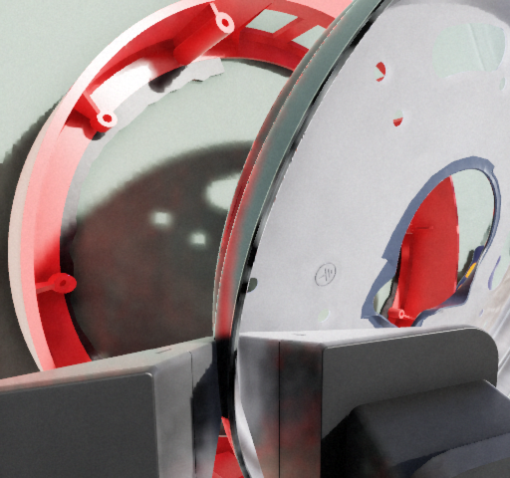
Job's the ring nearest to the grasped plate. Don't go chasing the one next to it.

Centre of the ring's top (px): (340, 235)
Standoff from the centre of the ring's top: 39.1 mm
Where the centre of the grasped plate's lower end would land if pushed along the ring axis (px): (365, 240)
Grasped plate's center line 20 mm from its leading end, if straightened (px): (467, 242)
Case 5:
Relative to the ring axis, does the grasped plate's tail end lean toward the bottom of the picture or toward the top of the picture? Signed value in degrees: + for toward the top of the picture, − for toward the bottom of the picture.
-21
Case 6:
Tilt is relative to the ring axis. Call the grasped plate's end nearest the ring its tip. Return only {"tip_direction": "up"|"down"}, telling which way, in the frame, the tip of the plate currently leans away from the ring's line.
{"tip_direction": "up"}
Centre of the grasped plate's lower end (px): (427, 241)
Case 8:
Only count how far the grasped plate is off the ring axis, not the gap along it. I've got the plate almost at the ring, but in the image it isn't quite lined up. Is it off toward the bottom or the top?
bottom
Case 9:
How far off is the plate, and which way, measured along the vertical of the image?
2.6 mm toward the bottom
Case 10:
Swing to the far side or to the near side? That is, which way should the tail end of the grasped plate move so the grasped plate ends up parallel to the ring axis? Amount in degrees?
0°
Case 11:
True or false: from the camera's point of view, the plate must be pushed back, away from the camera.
False
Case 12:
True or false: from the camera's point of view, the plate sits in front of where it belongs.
False
